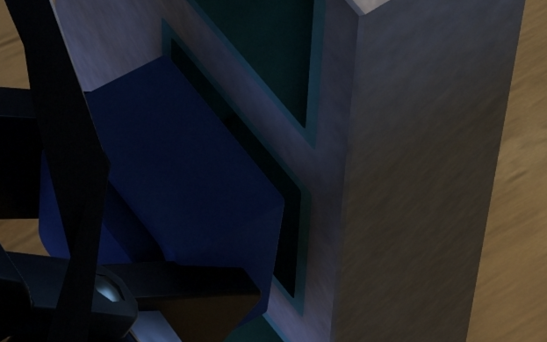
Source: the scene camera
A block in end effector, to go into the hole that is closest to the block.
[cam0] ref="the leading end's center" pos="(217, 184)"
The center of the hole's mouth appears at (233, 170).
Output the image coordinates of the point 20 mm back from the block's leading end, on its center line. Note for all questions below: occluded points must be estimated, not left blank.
(107, 242)
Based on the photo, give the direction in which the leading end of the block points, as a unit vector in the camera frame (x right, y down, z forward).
[0.79, -0.43, 0.43]
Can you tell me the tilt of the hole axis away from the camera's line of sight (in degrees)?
72 degrees
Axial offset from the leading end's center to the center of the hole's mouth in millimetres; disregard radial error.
2.8 mm
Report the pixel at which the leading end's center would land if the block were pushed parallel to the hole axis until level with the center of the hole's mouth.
(232, 174)
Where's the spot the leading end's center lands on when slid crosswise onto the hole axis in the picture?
(218, 179)
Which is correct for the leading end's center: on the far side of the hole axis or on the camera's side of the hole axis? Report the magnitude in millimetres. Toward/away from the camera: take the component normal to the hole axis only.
Far side, 1.5 mm
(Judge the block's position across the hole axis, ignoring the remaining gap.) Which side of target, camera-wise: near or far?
Far.
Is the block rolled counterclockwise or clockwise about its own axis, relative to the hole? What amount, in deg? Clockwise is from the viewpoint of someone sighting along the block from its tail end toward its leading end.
Counterclockwise, 1 degree
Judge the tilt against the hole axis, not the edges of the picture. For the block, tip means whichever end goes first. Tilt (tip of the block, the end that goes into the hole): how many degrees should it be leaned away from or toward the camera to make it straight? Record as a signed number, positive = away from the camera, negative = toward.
-4°
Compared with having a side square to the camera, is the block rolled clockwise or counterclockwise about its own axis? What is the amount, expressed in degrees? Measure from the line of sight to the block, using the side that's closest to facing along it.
Counterclockwise, 27 degrees
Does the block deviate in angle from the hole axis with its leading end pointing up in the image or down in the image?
Down
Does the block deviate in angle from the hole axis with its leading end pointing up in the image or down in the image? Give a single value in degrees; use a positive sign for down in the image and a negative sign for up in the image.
3
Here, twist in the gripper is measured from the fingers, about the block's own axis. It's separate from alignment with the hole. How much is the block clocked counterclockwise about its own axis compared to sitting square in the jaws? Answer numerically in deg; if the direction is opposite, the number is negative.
2
